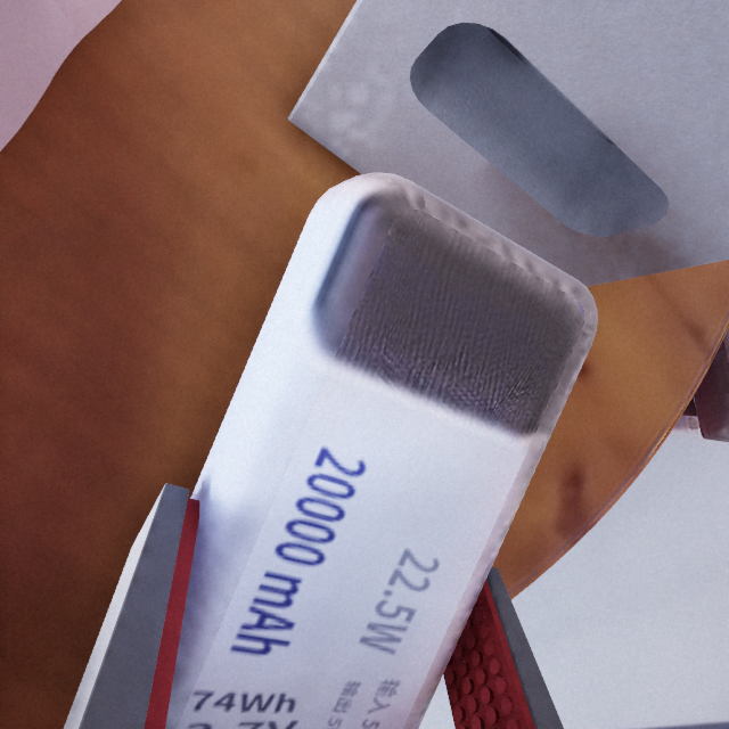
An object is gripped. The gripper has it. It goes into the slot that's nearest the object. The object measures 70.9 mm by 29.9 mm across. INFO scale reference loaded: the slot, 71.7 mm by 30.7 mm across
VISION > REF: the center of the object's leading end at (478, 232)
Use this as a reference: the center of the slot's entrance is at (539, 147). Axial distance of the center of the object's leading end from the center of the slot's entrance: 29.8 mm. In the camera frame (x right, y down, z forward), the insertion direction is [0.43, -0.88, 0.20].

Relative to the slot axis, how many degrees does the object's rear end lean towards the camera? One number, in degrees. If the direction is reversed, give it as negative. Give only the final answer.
-14
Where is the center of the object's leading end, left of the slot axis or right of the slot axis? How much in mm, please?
left, 4.7 mm
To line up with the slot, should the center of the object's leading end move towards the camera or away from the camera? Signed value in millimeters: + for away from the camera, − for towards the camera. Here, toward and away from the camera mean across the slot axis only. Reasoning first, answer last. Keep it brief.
Leading end at (478, 232), slot at (539, 147)
Gap along the axis ≈ 29.8 mm
Pushed straight in, it lands at (526, 128)
Its miss has a component of 13.6 px towards the camera
Scale that way ≈ 3.0 px/mm
Offset = 13.6 / 3.0 = 4.5 mm
Answer: 4.5
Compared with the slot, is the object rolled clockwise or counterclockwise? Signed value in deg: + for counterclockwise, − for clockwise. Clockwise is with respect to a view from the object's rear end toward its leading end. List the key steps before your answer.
Across its leading end, its midline runs from (369, 169) to (567, 284)
Matched to the slot, that would run from (367, 170) to (570, 284)
So it's rolled about 2° clockwise
Answer: -2
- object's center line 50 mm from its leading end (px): (389, 435)
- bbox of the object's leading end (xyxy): [361, 166, 588, 285]
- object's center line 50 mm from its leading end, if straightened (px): (384, 434)
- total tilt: 14°
